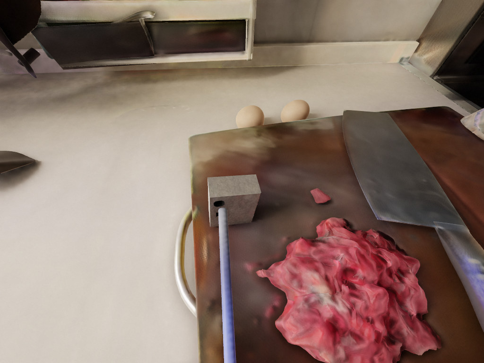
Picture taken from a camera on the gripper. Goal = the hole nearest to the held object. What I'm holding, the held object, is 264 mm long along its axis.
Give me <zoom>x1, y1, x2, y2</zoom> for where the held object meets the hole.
<zoom>180, 170, 280, 270</zoom>
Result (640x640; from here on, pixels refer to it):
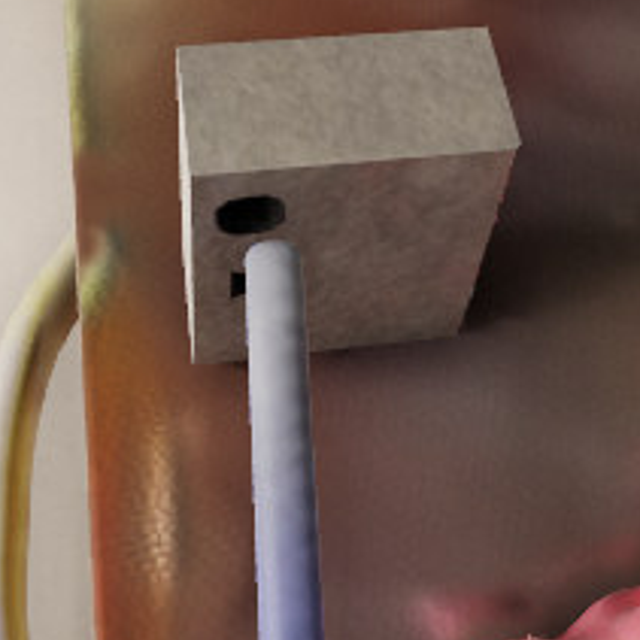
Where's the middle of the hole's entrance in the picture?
(250, 215)
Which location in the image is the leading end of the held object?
(273, 249)
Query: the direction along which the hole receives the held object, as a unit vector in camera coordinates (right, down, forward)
[-0.18, -0.78, 0.60]
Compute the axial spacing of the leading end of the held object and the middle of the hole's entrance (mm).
6.3
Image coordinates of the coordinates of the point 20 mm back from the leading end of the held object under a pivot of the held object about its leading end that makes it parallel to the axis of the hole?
(294, 401)
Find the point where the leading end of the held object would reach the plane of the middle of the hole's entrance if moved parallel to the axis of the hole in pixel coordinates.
(267, 206)
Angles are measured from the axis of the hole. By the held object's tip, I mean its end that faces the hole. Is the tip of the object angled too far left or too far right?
Too far right
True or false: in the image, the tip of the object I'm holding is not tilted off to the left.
True
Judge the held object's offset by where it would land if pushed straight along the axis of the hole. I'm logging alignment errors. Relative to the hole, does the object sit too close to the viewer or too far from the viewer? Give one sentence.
It sits too close to the viewer.
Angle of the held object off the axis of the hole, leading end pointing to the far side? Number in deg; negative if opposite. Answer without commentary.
-7
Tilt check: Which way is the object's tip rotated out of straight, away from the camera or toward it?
The tip is rotated 7° toward the camera.
